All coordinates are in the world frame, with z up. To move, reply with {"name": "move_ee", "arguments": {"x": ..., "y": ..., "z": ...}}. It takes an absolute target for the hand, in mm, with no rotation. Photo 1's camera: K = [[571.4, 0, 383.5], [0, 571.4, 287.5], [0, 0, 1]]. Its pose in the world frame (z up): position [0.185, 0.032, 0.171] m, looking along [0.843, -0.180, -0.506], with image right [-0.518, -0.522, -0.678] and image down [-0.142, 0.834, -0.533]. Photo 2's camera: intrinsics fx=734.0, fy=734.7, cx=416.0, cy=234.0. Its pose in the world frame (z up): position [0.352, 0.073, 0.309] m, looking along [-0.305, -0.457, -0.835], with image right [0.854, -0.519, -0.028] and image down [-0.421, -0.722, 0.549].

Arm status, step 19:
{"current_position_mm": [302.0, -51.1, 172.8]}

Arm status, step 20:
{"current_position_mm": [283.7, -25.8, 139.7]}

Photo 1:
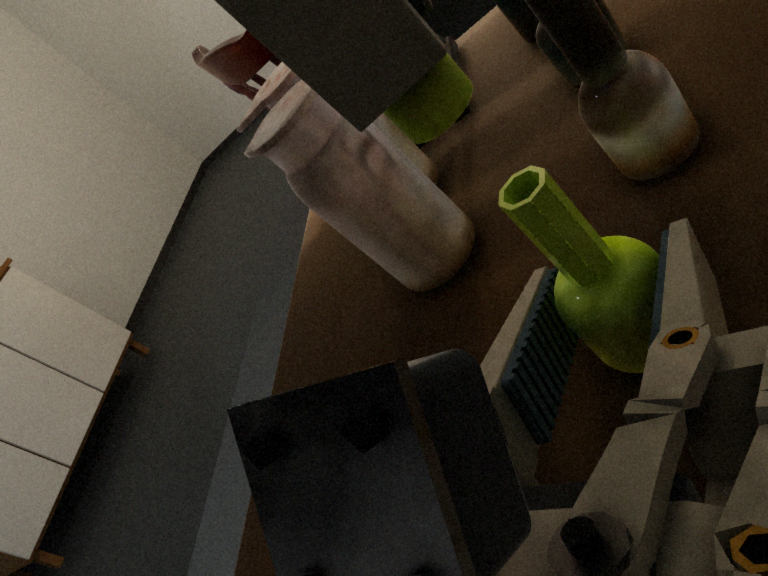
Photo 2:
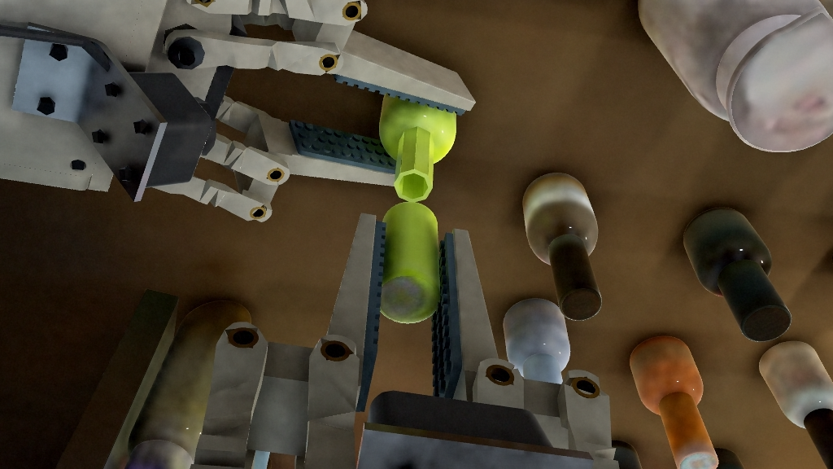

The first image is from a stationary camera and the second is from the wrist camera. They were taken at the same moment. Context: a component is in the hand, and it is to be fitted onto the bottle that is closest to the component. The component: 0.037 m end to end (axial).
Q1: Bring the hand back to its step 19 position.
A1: {"name": "move_ee", "arguments": {"x": 302.0, "y": -51.1, "z": 172.8}}
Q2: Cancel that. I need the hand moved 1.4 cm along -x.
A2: {"name": "move_ee", "arguments": {"x": 269.7, "y": -25.8, "z": 139.7}}
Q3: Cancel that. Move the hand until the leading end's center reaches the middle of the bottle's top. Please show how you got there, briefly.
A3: Now at [283.7, -25.8, 139.7]
Move by [-0.8, -1.6, -26.5]
x: 283.7 - 0.8 = 282.9
y: -25.8 - 1.6 = -27.4
z: 139.7 - 26.5 = 113.2
Answer: {"name": "move_ee", "arguments": {"x": 282.9, "y": -27.4, "z": 113.2}}
